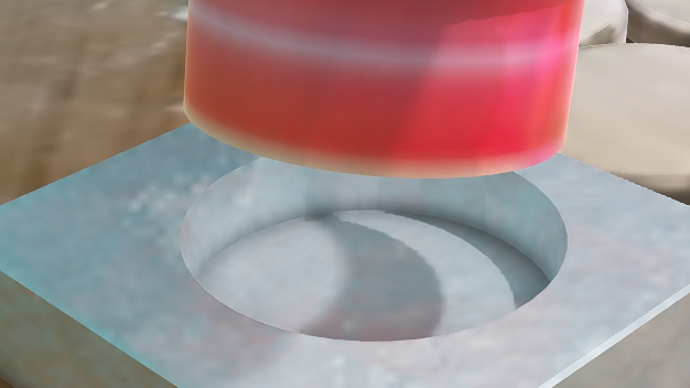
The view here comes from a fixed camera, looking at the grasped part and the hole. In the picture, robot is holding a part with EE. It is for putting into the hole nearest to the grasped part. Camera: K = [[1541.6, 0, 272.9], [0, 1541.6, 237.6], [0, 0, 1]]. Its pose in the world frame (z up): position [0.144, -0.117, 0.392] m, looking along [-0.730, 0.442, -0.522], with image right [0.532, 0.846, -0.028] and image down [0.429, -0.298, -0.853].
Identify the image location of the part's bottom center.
[373, 116]

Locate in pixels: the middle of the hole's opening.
[372, 229]

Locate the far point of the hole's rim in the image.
[372, 139]

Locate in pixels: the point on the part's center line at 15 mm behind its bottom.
[381, 30]

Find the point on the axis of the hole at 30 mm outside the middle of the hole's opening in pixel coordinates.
[372, 79]

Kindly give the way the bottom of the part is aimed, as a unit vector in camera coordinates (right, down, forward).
[-0.07, 0.93, 0.36]

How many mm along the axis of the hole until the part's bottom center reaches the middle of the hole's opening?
23.5 mm

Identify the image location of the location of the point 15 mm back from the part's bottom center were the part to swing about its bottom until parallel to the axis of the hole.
[374, 35]

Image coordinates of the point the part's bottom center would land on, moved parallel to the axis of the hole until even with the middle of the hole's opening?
[372, 232]

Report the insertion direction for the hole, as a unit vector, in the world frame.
[0.00, 0.00, -1.00]

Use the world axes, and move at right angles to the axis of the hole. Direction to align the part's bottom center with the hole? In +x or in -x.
-x

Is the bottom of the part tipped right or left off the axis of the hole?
Left

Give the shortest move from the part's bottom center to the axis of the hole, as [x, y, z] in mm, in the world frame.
[-0.9, 0.4, 0.0]

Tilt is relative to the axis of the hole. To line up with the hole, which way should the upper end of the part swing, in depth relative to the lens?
Toward the lens

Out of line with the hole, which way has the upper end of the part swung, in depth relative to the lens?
Away from the lens

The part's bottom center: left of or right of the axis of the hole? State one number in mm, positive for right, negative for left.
0.1

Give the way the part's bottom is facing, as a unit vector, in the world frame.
[0.10, -0.18, -0.98]

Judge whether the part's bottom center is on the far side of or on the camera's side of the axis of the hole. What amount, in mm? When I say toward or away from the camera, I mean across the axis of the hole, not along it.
1.0 mm to the camera's side

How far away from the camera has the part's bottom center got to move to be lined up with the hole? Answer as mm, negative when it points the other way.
1.0
